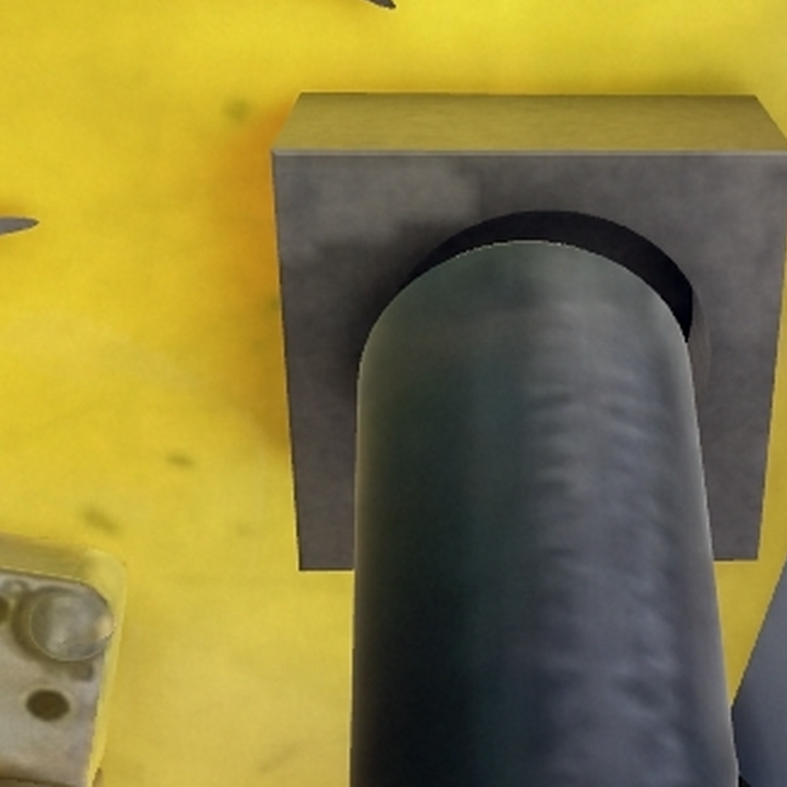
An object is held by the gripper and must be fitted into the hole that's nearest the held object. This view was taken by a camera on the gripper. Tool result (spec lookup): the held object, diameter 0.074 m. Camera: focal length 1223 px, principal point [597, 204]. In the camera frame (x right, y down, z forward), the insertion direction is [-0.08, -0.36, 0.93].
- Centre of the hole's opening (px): [545, 366]
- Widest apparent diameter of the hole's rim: 335 px
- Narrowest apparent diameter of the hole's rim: 297 px
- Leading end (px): [525, 376]
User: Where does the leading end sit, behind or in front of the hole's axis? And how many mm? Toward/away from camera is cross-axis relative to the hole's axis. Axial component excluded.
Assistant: In front, 0.5 mm
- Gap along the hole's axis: 4.9 mm
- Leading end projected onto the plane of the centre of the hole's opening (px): [525, 366]
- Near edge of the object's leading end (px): [515, 238]
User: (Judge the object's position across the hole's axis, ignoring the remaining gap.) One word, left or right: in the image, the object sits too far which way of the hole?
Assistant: left
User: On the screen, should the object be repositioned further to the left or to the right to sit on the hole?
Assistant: It should be repositioned further to the right.
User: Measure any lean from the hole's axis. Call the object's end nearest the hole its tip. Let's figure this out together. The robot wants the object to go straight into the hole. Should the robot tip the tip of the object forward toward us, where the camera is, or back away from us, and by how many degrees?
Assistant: Back away from us, 5 degrees.
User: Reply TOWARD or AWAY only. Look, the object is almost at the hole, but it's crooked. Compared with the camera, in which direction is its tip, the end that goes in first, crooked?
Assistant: TOWARD
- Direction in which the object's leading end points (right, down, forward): [-0.08, -0.44, 0.90]
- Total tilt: 5°
